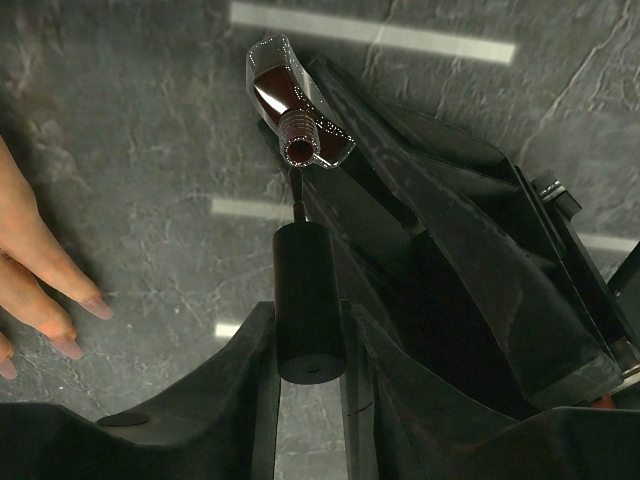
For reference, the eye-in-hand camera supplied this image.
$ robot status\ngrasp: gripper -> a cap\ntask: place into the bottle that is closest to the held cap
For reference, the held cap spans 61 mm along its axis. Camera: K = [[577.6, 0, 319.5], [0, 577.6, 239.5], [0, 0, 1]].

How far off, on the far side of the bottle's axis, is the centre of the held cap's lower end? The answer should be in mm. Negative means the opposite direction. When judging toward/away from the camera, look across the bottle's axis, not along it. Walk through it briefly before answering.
Leading end at (295, 170), bottle at (300, 151)
Gap along the axis ≈ 9.3 mm
Pushed straight in, it lands at (294, 152)
Its miss has a component of 0.6 px farther from the camera
Scale that way ≈ 2.93 px/mm
Offset = 0.6 / 2.93 = 0.2 mm
=> 0.2

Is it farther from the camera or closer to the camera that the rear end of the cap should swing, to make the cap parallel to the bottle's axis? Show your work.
Leading end at (295, 170)
50 mm back along its center line: (308, 326)
If it were straight, that would be at (302, 302)
The difference has a component of 26.9 px farther from the camera
At about 3.03 px/mm, that's 26.9 / 3.03 = 8.9 mm
Its rear end leans asin(8.9 / 50) = 10° that way, so its leading end points closer to the camera
=> closer
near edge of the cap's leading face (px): (294, 165)
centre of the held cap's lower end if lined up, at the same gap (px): (301, 169)
